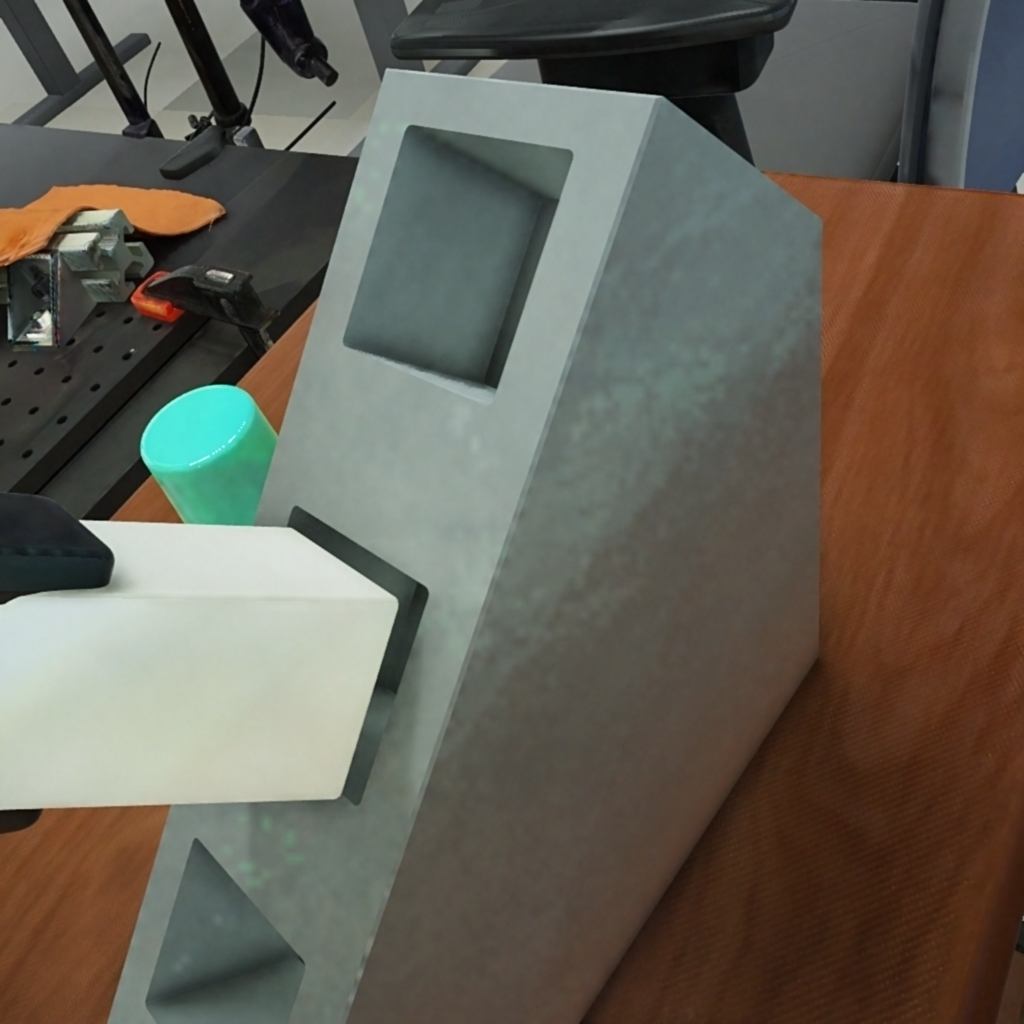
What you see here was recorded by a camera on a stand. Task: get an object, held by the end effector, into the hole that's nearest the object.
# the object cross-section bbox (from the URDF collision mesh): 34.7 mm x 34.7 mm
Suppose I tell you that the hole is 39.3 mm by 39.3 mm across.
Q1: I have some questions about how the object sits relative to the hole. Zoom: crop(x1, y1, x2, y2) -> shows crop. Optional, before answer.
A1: crop(0, 400, 580, 980)
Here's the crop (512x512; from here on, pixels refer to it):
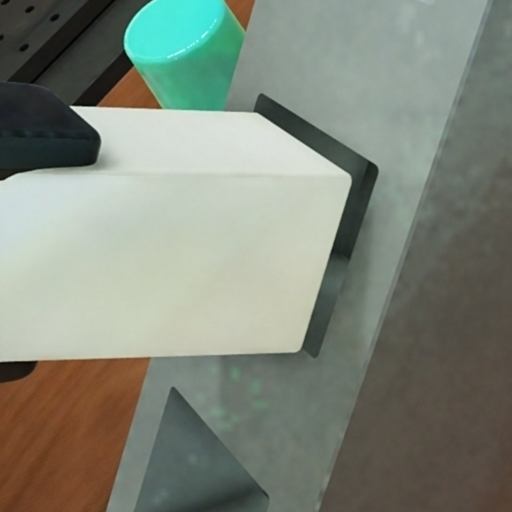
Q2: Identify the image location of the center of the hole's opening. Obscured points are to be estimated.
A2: (286, 218)
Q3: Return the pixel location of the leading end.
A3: (278, 225)
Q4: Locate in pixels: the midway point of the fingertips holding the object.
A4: (45, 228)
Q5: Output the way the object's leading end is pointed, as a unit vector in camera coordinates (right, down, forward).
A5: [0.70, 0.11, 0.71]
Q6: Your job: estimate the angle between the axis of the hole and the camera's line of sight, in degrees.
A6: 51
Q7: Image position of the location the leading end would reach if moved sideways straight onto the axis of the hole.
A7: (272, 219)
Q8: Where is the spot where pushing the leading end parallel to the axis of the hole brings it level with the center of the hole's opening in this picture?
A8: (292, 225)
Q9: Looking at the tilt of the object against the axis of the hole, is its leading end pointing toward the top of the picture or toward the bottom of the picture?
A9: Down
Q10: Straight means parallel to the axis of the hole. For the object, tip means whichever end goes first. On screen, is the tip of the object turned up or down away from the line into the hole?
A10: down
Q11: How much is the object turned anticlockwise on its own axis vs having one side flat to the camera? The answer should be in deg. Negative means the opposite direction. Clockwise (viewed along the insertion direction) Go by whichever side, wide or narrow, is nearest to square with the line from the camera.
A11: -24
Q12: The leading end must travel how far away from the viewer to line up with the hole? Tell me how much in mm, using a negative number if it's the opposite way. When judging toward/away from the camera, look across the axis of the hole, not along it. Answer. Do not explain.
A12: +1.8
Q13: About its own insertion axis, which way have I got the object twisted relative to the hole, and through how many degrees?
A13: Counterclockwise, through 2 degrees.
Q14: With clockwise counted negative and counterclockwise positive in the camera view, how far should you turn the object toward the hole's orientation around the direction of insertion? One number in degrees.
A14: -2°
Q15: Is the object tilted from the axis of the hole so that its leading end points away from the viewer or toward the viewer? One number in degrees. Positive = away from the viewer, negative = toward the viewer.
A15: -4
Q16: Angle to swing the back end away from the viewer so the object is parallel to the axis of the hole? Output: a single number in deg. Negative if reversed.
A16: -4
